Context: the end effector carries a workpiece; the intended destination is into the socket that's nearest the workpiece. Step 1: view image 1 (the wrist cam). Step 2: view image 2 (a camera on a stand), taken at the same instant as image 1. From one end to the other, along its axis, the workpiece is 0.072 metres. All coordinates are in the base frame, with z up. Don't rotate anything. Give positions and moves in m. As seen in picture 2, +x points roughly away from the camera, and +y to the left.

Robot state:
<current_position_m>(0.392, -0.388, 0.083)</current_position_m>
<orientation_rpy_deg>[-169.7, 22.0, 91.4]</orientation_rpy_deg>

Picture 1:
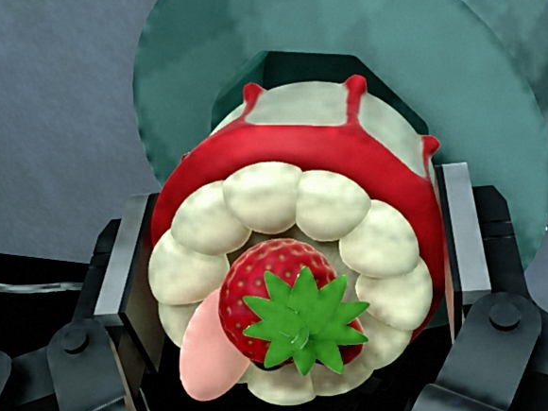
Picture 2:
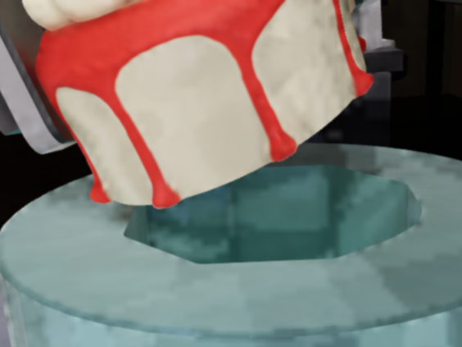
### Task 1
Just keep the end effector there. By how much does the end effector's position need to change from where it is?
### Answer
(0.000, 0.000, 0.000)
